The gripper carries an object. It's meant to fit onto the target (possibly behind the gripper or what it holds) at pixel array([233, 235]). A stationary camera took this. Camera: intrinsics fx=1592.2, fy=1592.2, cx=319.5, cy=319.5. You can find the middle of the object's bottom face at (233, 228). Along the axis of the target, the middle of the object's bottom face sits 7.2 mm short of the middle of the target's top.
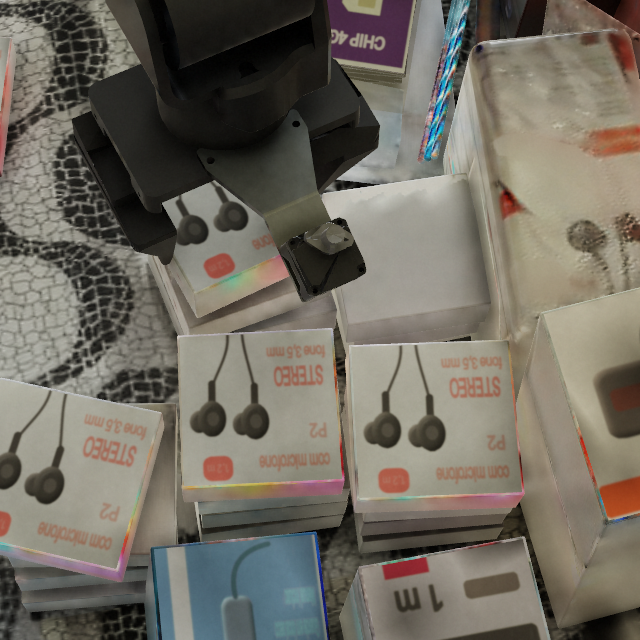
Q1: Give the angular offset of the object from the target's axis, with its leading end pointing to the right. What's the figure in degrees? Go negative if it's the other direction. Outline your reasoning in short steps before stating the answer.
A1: Leading end at (233, 228)
20 mm back along its center line: (231, 206)
If it were straight, that would be at (233, 210)
The difference has a component of 2.4 px to the left
At about 2.1 px/mm, that's 2.4 / 2.1 = 1.1 mm
Its upper end leans asin(1.1 / 20) = 3° that way, so its leading end points to the right
Answer: +3
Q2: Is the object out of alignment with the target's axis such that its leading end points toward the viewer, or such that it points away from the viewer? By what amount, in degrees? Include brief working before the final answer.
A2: If it were straight, the object would be seen about 25° from end-on
It's seen about 33° from end-on
Its upper end leans 33 - 25 = 8° away from the viewer, so its leading end points toward the viewer
Answer: Toward, 8°
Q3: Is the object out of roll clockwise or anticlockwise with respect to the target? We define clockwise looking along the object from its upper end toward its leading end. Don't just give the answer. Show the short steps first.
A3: Across its leading end, its midline runs from (163, 259) to (301, 198)
Matched to the target, that would run from (160, 253) to (304, 204)
So it's rolled about 6° anticlockwise
Answer: Anticlockwise
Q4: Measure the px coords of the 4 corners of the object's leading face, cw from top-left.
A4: (131, 203), (266, 143), (337, 255), (197, 319)
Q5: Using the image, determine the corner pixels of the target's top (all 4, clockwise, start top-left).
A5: (136, 193), (274, 147), (332, 277), (190, 327)
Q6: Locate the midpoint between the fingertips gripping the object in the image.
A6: (233, 222)
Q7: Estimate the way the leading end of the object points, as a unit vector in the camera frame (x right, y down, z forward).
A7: [0.00, 0.49, 0.87]
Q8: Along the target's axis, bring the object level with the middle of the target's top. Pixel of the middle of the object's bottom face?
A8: (233, 235)
